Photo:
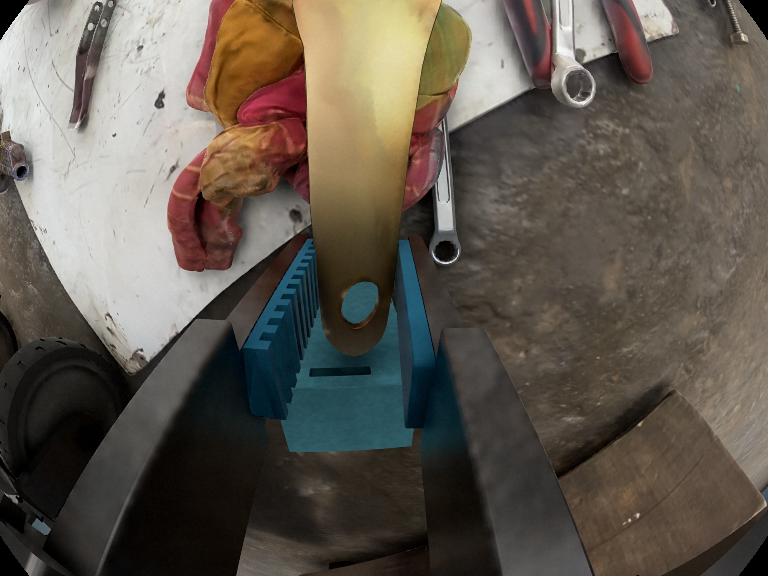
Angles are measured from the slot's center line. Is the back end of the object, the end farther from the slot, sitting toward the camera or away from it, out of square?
Toward the camera
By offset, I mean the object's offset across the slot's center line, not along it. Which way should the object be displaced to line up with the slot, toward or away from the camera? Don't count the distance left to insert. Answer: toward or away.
away
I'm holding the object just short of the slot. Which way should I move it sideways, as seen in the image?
Left.
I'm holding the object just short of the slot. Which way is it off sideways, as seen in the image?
Right.
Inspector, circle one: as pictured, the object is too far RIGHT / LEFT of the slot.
Right
